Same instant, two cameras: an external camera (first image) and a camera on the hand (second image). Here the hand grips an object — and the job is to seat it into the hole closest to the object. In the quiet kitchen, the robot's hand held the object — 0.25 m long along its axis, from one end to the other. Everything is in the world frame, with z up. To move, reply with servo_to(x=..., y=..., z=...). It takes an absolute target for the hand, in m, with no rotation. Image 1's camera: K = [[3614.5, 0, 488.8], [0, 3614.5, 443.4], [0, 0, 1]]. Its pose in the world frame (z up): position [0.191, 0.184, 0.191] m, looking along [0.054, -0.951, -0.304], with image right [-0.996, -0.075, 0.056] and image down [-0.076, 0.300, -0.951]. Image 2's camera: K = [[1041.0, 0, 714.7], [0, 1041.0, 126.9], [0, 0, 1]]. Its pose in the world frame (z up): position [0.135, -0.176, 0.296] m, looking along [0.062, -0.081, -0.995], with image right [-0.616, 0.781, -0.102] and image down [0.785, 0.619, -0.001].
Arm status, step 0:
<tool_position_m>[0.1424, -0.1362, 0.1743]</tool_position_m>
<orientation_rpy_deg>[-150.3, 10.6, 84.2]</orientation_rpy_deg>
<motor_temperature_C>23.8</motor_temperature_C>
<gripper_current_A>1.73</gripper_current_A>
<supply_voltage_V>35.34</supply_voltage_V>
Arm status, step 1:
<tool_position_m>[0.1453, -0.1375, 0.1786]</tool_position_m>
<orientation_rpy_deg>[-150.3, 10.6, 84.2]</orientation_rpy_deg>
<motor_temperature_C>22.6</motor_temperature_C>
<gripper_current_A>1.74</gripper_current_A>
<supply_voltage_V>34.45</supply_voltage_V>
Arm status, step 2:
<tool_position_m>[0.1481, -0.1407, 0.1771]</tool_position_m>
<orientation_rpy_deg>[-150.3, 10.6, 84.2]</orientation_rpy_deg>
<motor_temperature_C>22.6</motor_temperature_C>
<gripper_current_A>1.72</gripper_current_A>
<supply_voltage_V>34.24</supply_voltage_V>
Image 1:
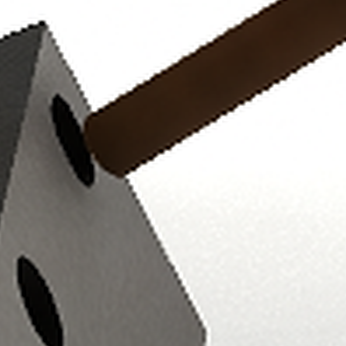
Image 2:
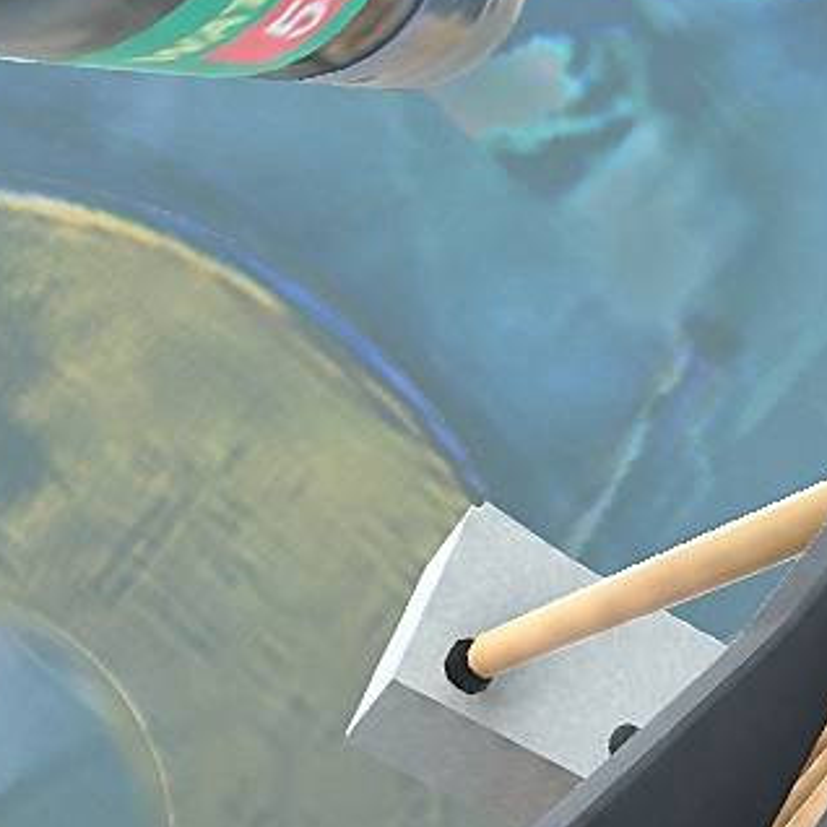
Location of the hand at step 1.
[0.1453, -0.1375, 0.1786]
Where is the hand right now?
[0.1481, -0.1407, 0.1771]
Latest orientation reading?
[-150.3, 10.6, 84.2]
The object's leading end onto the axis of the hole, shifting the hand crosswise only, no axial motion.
servo_to(x=0.1488, y=-0.1417, z=0.1785)
